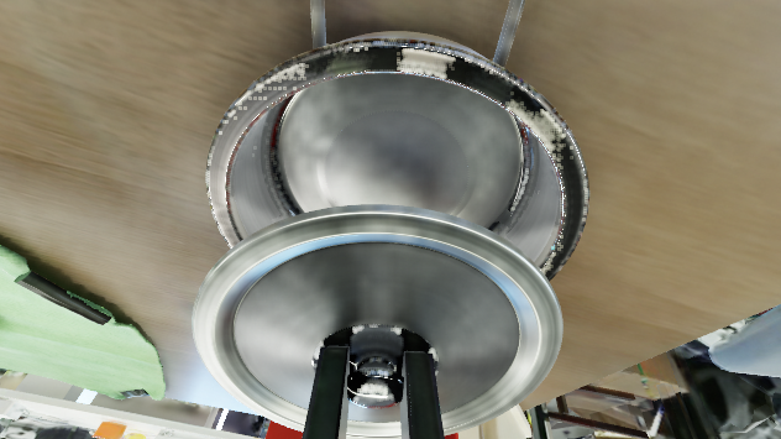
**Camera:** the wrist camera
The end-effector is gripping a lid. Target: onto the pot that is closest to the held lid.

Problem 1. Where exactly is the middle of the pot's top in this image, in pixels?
(386, 245)

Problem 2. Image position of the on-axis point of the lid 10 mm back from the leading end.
(375, 385)

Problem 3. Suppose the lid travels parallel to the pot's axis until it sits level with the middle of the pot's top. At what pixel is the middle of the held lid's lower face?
(383, 289)

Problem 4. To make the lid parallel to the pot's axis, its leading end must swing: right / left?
Right

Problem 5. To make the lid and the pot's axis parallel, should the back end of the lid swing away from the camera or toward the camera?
Away

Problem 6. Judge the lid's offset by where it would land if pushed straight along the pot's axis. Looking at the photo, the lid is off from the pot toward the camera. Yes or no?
No

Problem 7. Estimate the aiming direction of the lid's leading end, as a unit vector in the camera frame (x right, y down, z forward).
[0.02, -0.63, 0.78]

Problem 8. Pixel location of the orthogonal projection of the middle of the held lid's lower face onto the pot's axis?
(377, 316)

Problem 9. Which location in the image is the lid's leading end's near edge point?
(387, 231)

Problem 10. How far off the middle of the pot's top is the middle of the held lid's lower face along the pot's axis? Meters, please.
0.023 m
